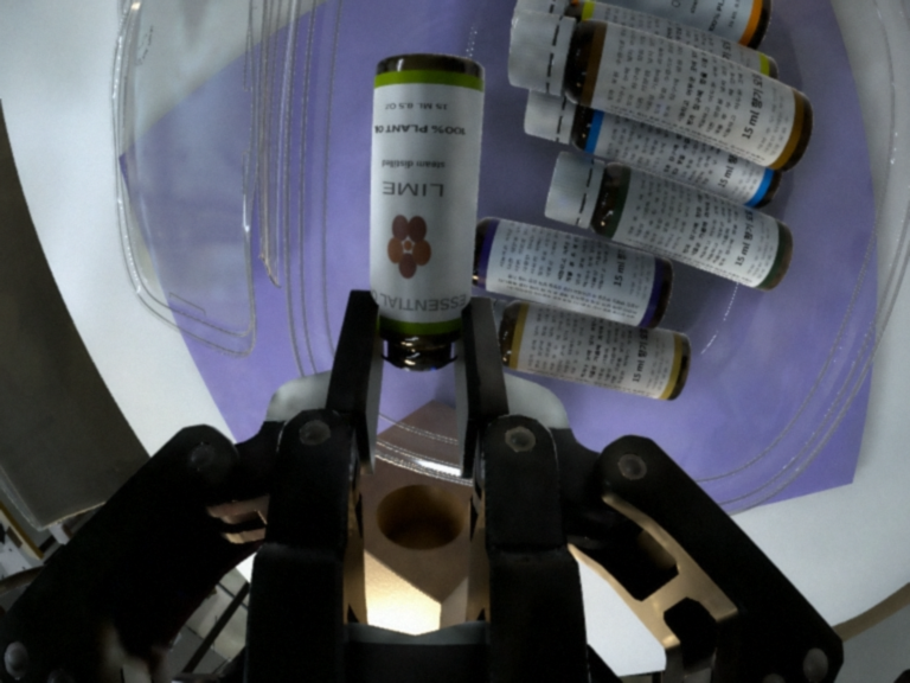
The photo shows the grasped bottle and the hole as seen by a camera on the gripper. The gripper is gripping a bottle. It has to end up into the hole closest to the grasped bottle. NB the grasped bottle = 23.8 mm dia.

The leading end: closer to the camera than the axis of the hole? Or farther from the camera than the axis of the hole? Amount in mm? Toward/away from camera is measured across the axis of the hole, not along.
5.2 mm farther
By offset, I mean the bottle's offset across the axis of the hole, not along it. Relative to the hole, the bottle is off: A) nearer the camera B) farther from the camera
B
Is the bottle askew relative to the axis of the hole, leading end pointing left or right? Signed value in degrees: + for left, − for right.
0
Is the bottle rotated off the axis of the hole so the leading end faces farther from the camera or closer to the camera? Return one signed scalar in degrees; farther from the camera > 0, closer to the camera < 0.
-2
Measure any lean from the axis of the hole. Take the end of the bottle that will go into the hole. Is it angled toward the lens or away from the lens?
Toward the lens
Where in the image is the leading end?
(419, 357)
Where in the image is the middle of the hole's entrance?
(420, 515)
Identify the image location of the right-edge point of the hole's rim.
(465, 515)
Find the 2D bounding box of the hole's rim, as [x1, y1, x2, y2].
[375, 484, 465, 549]
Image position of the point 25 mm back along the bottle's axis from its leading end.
(421, 259)
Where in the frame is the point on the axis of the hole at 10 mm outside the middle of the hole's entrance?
(421, 492)
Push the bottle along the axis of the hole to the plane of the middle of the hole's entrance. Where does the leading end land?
(415, 503)
